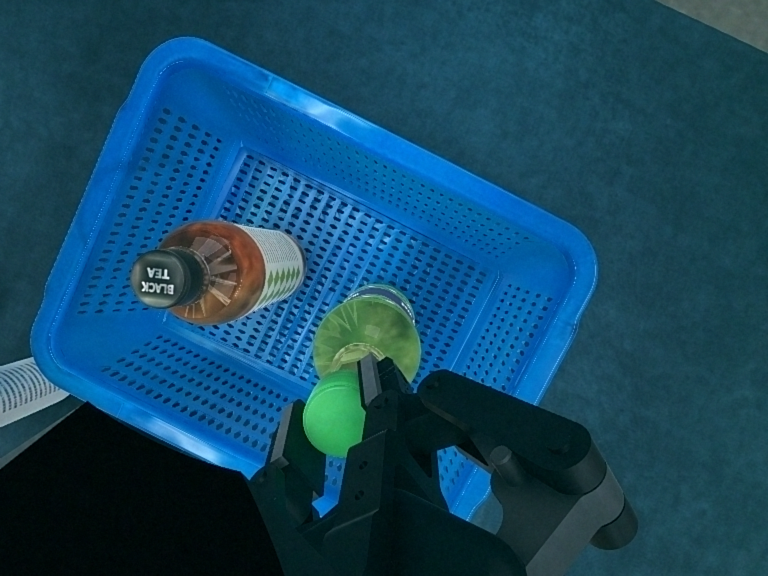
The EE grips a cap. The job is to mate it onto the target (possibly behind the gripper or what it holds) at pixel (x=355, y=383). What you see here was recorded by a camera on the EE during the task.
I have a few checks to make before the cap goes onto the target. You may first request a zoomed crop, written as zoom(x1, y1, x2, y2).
zoom(290, 320, 430, 460)
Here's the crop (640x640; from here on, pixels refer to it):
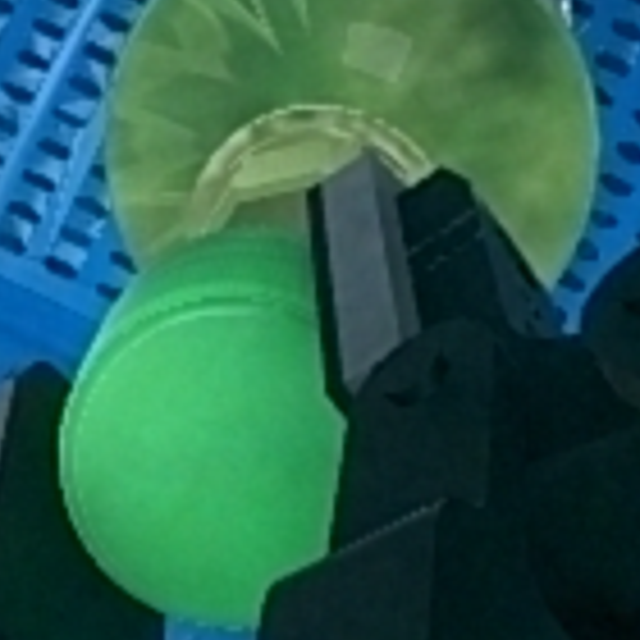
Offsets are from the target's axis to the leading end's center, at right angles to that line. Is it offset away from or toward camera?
Away
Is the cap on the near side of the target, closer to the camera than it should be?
No
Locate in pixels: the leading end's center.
(258, 388)
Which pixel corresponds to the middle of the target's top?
(300, 289)
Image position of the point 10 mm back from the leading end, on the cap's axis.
(243, 428)
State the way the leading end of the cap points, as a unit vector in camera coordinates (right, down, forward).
[0.04, -0.07, 1.00]
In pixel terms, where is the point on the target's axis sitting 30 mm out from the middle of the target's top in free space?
(264, 395)
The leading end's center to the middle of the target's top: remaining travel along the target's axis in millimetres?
22.2 mm
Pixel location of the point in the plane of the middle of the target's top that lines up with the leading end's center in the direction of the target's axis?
(286, 311)
